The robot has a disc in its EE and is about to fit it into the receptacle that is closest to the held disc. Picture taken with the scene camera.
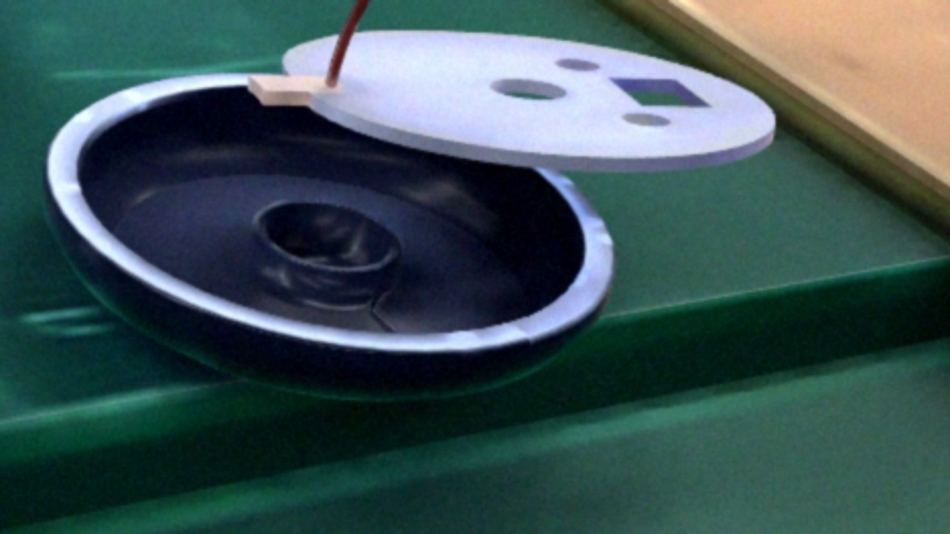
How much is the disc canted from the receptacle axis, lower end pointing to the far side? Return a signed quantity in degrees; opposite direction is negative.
-8.8
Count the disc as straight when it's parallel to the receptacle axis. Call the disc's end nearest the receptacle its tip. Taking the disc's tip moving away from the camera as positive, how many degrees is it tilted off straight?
-8.8°
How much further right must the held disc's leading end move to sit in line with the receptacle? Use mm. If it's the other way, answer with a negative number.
-17.5
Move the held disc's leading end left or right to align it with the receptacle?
Left
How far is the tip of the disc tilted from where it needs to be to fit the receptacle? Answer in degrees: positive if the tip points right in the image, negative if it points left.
+6.3°
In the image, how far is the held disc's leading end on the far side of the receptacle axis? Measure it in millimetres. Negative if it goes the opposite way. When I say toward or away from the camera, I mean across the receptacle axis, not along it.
1.5
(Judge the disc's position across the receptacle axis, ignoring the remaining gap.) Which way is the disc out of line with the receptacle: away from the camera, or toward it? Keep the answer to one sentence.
It is out of line away from the camera.
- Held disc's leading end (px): x=510, y=103
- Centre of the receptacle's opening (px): x=335, y=199
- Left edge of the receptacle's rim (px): x=83, y=146
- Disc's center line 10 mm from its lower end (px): x=519, y=16
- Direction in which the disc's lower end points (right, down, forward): [-0.09, 0.93, 0.36]
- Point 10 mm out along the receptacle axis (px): x=349, y=121
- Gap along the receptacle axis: 15.7 mm
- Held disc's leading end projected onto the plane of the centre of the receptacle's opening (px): x=483, y=224
